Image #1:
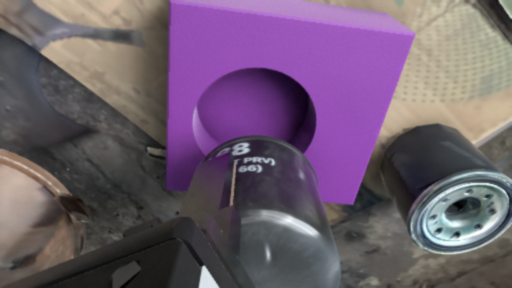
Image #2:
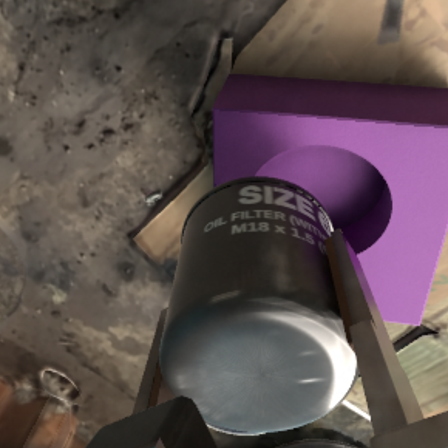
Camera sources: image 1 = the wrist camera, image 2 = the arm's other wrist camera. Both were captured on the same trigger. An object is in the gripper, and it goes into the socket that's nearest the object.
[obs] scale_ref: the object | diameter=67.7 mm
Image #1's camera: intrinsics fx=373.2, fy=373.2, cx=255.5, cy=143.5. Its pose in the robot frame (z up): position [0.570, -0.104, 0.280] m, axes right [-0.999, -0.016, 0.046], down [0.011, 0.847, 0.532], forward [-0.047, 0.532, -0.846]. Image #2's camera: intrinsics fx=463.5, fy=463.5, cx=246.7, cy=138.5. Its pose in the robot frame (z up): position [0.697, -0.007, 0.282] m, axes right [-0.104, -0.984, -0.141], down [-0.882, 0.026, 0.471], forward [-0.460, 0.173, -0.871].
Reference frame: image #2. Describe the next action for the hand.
Swing the object's rear end 8 deg left and 3 deg away from the camera, pivoting on its leading end. Shift the object 26.4 mm right and 3.3 mm toward the camera. Then slide it straight in.

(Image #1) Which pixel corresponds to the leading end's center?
[255, 190]

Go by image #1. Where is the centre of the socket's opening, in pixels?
[254, 126]

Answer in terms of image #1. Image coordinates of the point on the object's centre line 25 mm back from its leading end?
[255, 217]

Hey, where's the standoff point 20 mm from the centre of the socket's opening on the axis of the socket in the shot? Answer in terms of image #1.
[256, 145]

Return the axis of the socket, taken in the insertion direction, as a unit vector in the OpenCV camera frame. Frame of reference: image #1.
[-0.05, -0.53, 0.85]

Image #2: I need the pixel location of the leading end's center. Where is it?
[257, 239]

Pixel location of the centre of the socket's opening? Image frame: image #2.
[317, 207]

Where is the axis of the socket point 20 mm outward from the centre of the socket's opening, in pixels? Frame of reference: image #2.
[317, 234]

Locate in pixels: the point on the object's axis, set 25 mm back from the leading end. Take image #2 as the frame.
[258, 278]

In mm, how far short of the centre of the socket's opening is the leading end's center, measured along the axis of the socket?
24.2 mm

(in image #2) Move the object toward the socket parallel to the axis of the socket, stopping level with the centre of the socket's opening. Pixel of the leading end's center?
[263, 207]

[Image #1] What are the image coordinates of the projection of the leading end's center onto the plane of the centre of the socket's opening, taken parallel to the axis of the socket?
[253, 165]
